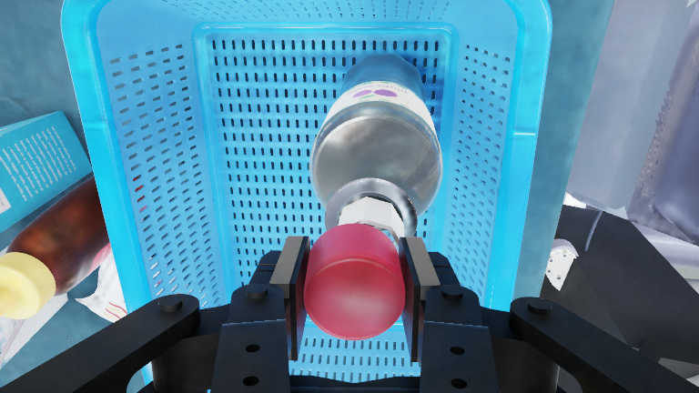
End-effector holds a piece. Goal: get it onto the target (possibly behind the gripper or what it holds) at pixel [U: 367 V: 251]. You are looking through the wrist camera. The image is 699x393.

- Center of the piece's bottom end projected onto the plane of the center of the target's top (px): (354, 257)
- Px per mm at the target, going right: 3.0
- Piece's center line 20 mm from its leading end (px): (354, 299)
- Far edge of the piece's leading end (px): (349, 303)

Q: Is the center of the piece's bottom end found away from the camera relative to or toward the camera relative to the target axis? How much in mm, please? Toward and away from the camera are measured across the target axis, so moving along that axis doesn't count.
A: Away, 2.7 mm

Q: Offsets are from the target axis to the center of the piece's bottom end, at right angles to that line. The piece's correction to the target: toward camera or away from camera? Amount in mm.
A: Toward camera, 2.7 mm.

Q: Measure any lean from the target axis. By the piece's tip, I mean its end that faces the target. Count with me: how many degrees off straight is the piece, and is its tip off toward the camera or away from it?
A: 3 degrees, away from the camera.

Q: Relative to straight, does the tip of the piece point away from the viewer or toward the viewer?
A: away
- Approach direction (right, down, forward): [0.08, -0.41, 0.91]
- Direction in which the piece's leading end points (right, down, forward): [-0.01, -0.37, 0.93]
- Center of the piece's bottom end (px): (353, 264)

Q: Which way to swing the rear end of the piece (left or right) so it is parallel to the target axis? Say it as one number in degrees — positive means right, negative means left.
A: -5

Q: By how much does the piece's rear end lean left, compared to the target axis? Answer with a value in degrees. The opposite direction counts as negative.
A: -5
